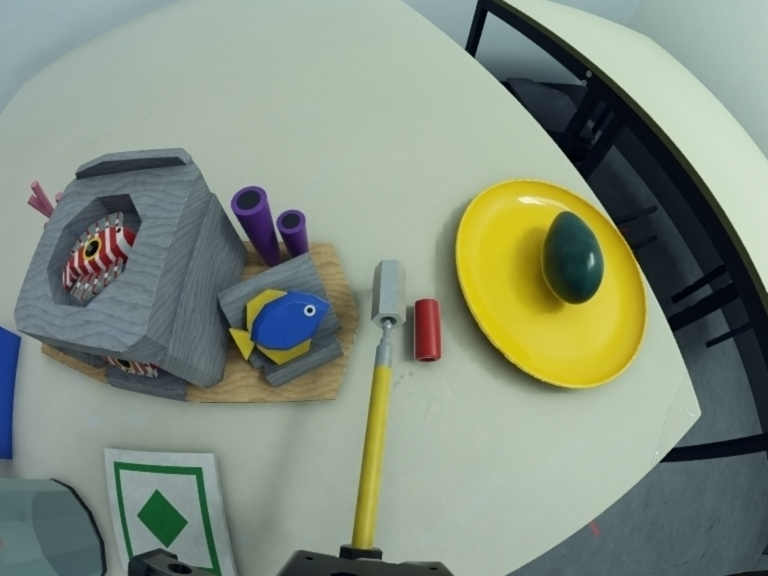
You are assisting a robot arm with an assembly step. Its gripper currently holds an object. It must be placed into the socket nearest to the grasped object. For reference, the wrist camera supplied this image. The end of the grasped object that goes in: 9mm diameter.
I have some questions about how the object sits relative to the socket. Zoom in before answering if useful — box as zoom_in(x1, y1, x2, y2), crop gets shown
zoom_in(320, 280, 420, 380)
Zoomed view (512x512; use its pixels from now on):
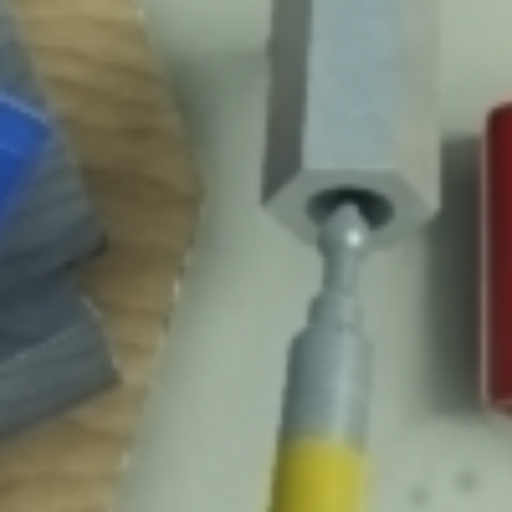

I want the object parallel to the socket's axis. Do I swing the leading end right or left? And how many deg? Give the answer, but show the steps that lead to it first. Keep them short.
Leading end at (348, 207)
20 mm back along its center line: (330, 369)
If it were straight, that would be at (341, 371)
The difference has a component of 11.5 px left
At about 9.71 px/mm, that's 11.5 / 9.71 = 1.2 mm
Its rear end leans asin(1.2 / 20) = 3° that way, so its leading end points right
Answer: left, 3°

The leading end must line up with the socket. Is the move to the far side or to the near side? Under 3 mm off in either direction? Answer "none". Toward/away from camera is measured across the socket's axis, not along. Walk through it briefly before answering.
Leading end at (348, 207), socket at (349, 210)
Gap along the axis ≈ 6.2 mm
Pushed straight in, it lands at (350, 159)
Its miss has a component of 50.8 px to the near side
Scale that way ≈ 4.67 px/mm
Offset = 50.8 / 4.67 = 10.9 mm
Answer: far side
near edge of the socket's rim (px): (350, 186)
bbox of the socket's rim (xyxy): [304, 186, 394, 233]
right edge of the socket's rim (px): (394, 212)
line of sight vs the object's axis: 58°
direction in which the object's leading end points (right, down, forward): [0.10, -0.78, 0.61]
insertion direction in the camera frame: [0.04, -0.80, 0.60]
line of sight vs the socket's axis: 59°
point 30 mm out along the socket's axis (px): (339, 446)
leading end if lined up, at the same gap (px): (347, 256)
